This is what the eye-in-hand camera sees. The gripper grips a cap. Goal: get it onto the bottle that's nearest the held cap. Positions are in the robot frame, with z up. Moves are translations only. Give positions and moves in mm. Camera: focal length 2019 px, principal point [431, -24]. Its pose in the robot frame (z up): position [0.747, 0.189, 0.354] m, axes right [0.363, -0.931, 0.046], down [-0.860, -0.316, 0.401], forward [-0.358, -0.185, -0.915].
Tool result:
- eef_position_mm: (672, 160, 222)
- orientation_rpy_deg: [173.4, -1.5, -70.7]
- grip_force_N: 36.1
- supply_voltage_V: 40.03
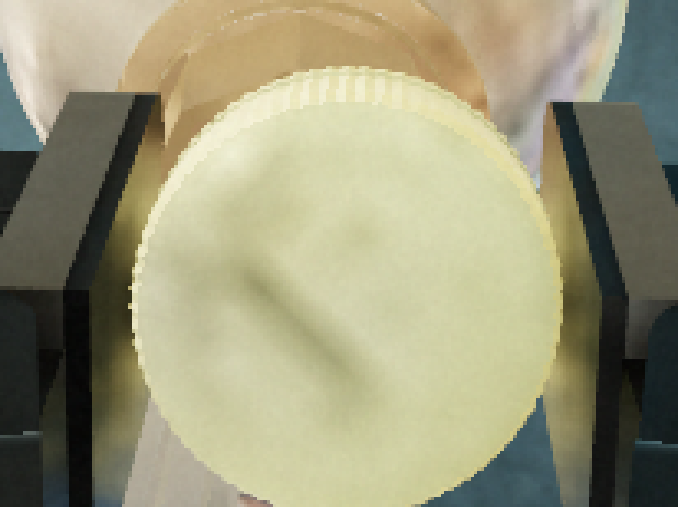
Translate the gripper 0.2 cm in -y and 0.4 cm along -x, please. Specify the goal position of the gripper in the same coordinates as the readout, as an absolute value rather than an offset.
(668, 158, 222)
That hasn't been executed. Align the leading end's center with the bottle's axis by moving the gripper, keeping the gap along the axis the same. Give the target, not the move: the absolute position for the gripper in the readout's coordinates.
(671, 164, 222)
